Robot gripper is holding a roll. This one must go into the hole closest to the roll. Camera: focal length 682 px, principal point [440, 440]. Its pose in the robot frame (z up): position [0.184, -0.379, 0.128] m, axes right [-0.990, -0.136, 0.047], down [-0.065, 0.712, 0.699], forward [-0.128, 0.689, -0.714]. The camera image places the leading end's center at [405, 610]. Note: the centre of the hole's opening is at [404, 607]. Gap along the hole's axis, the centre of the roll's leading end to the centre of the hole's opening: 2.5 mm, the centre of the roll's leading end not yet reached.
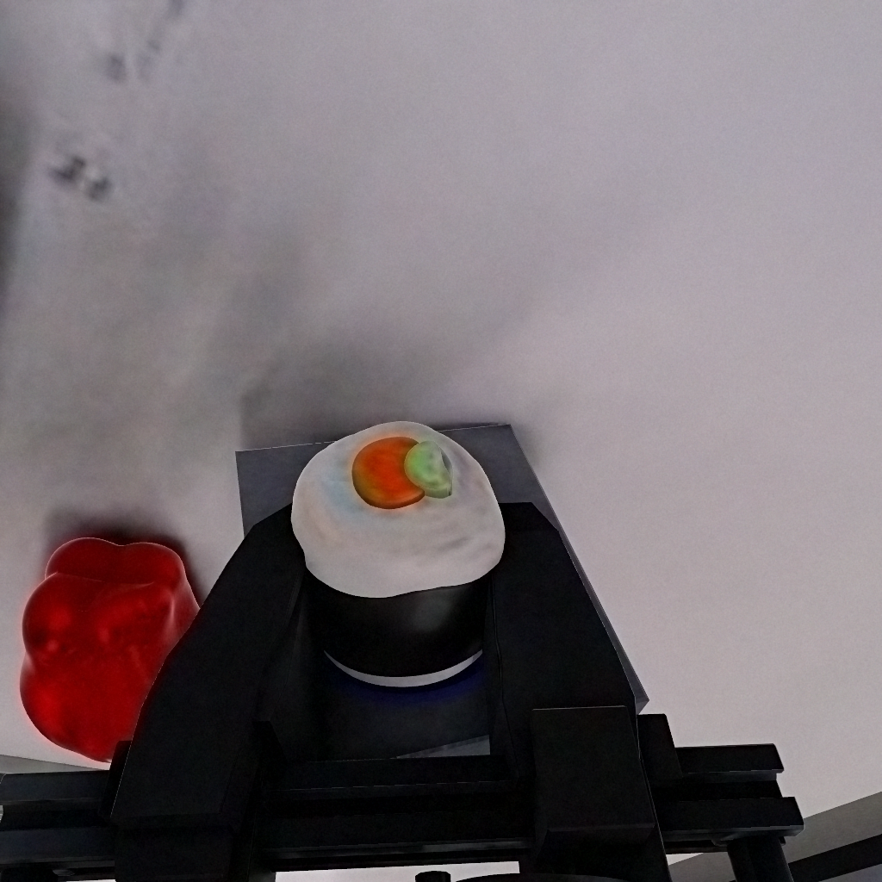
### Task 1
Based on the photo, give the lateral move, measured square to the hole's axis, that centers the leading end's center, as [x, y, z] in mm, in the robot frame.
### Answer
[0.0, 0.0, -2.0]

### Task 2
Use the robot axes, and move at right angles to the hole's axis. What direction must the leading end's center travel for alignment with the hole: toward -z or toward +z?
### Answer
-z
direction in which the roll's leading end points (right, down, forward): [-0.01, 0.74, 0.67]

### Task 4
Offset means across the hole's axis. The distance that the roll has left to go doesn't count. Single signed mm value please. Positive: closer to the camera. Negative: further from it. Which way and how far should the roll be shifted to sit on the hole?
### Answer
-2.0

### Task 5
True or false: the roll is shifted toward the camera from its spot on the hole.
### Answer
True
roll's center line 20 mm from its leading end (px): [401, 542]
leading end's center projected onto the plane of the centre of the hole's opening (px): [403, 617]

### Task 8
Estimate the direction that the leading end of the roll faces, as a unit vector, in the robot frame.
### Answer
[-0.13, 0.99, 0.04]

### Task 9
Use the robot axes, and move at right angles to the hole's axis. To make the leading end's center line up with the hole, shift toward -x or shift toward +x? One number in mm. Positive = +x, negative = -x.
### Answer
0.0
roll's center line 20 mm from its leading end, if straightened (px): [417, 545]

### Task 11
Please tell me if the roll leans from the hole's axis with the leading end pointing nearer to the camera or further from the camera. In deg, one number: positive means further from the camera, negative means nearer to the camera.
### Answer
-0.9

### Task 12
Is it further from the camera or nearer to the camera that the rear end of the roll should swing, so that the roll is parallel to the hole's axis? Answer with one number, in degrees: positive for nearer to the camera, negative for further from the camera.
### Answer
0.9
